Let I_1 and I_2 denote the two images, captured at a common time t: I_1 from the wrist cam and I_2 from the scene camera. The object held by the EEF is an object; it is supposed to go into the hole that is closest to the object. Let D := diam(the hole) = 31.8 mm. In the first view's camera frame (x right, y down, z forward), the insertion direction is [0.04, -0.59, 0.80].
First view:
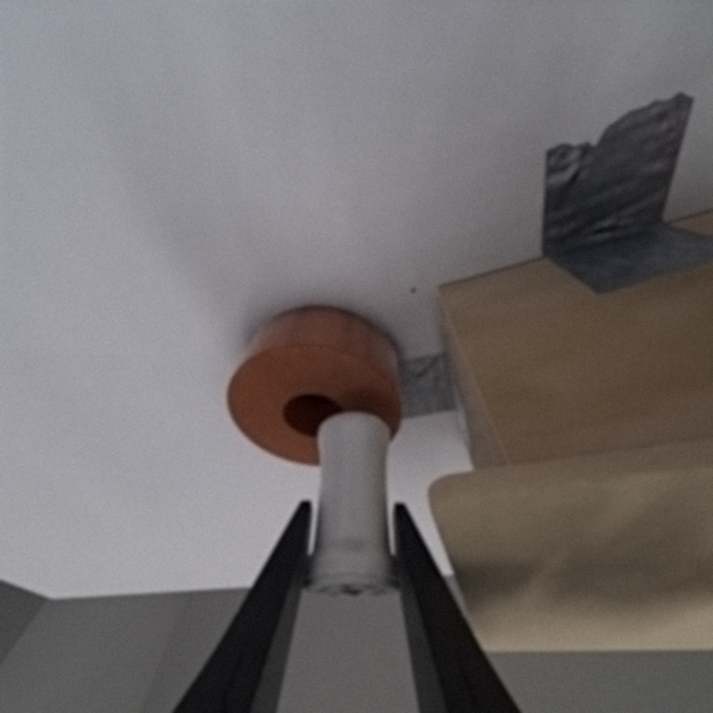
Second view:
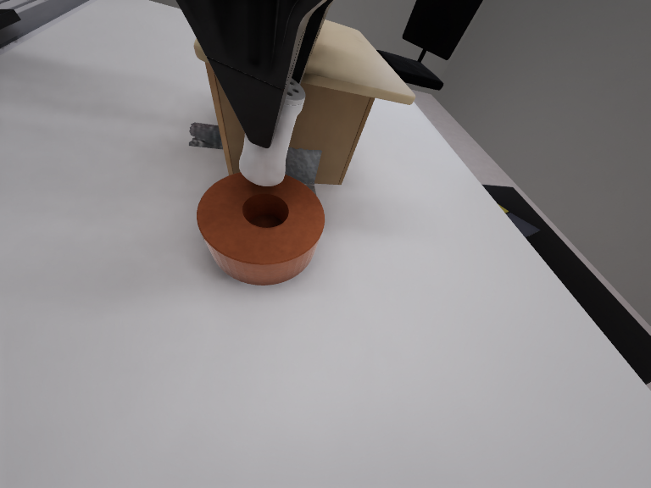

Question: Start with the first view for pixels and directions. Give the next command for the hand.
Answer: Tilt the object's back end 3° left and 8° towards the camera, pivoting on its leading end. Move the object 19.2 mm left and 11.3 mm away from the camera. Then slide it straight in.
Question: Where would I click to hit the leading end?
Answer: (354, 430)
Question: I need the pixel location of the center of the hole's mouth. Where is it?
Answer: (314, 417)
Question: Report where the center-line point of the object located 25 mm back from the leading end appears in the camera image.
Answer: (353, 489)
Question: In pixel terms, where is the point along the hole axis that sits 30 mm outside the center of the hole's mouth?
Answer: (303, 471)
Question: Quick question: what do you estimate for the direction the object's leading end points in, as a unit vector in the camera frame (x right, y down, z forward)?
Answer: [0.01, -0.71, 0.71]
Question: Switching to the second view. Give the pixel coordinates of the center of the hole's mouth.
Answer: (266, 209)
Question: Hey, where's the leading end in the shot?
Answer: (262, 171)
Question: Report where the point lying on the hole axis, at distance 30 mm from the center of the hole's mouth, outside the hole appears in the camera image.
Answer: (265, 175)
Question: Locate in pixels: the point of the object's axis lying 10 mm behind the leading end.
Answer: (264, 160)
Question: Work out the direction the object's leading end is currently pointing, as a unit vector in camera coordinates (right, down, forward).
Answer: [-0.38, 0.51, 0.77]
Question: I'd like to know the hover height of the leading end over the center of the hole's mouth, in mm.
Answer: 14.8
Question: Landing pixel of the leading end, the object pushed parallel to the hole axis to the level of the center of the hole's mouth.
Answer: (262, 187)
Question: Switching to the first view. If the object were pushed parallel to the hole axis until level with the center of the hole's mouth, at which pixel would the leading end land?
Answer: (355, 406)
